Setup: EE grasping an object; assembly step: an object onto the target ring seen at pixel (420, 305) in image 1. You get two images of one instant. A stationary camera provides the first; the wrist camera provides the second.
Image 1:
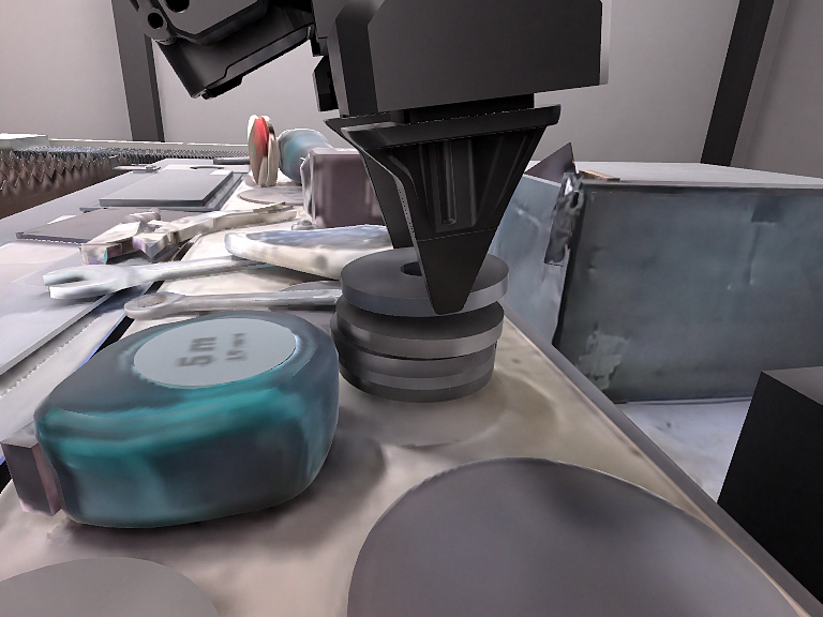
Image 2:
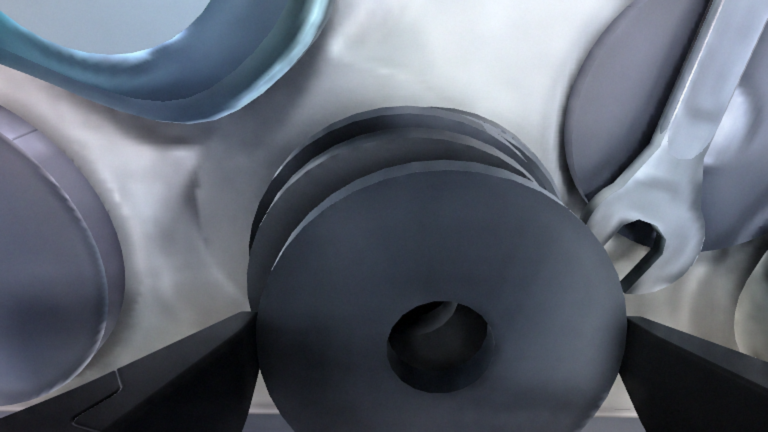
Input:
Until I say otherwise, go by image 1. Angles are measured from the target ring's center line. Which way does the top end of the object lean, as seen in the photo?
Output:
Left
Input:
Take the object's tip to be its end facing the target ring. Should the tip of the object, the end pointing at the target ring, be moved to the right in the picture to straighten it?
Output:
No
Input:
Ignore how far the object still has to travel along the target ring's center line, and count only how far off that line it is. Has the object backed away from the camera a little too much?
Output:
Yes
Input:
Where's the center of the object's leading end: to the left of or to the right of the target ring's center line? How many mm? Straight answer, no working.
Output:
1.5 mm right
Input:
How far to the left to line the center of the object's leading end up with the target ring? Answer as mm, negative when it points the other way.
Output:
1.5
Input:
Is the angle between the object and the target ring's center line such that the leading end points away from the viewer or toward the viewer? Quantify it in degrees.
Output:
1 deg away
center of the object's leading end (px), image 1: x=424, y=284
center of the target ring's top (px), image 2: x=410, y=296
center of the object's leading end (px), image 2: x=436, y=328
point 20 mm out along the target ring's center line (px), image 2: x=415, y=354
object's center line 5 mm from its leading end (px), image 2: x=439, y=341
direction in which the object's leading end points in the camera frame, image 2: [0.00, -0.33, 0.94]
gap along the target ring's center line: 7.9 mm
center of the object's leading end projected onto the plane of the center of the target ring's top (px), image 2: x=433, y=307
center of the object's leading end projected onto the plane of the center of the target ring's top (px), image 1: x=423, y=300
